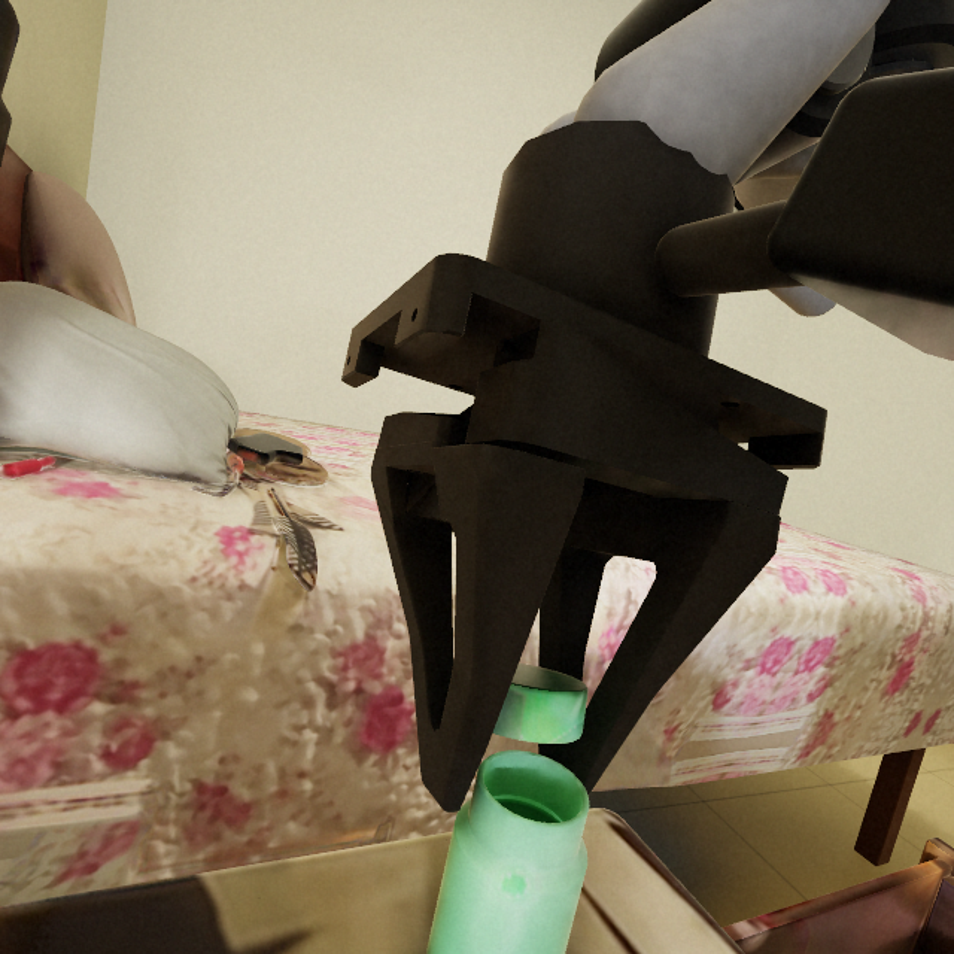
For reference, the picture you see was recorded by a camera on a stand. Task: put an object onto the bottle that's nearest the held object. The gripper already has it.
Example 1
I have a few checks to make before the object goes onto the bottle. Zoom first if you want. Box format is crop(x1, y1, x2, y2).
crop(360, 610, 650, 900)
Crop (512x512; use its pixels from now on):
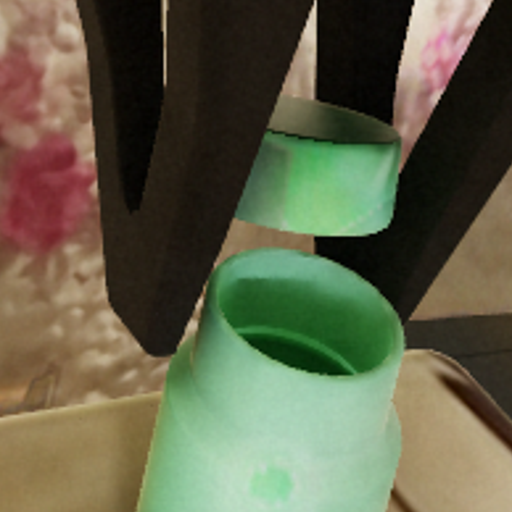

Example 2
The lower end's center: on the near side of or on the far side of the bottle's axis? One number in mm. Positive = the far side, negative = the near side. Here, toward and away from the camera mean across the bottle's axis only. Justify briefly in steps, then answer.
Lower end at [277, 198], bottle at [305, 307]
Gap along the axis ≈ 8.3 mm
Pushed straight on, it lands at [264, 255]
Its miss has a component of 37.5 px to the far side
Scale that way ≈ 4.6 px/mm
Offset = 37.5 / 4.6 = 8.2 mm
Final answer: 8.2

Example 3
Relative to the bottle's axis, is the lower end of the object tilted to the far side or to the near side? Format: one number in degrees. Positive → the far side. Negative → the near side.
-15

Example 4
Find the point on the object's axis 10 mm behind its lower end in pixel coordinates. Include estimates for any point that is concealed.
[289, 120]

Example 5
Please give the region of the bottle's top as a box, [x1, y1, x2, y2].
[206, 244, 406, 382]

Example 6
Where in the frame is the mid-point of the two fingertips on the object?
[249, 331]

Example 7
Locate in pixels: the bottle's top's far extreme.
[315, 251]

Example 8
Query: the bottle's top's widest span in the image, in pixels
210

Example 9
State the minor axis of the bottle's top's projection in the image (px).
122

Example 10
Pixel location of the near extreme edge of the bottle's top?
[292, 374]

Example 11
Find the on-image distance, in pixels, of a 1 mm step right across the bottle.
8.3

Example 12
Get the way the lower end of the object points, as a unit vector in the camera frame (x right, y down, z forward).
[-0.17, 0.98, -0.14]

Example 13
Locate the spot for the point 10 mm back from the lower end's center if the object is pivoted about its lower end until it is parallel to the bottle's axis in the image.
[293, 127]
